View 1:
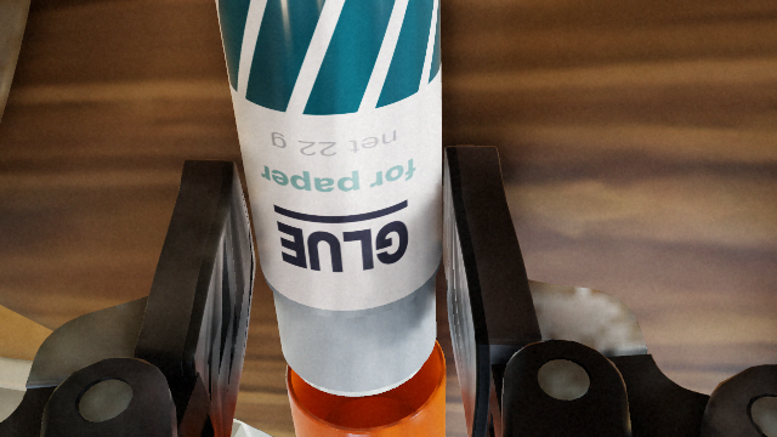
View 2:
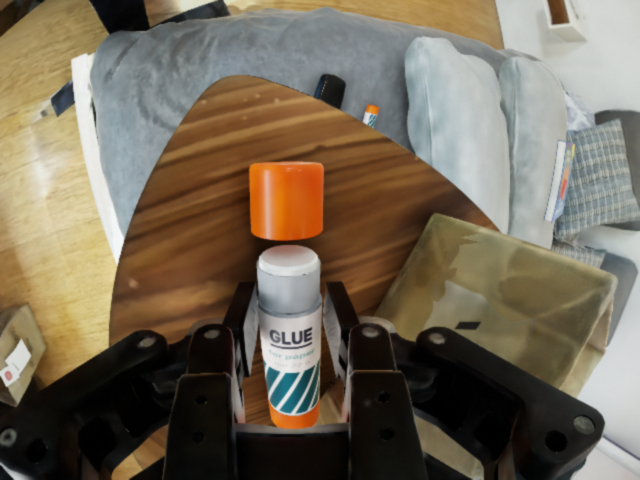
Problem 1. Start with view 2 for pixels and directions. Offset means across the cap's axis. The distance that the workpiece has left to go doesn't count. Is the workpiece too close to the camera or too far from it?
Too close
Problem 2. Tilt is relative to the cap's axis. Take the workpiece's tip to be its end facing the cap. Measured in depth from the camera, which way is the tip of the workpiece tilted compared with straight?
Toward the camera
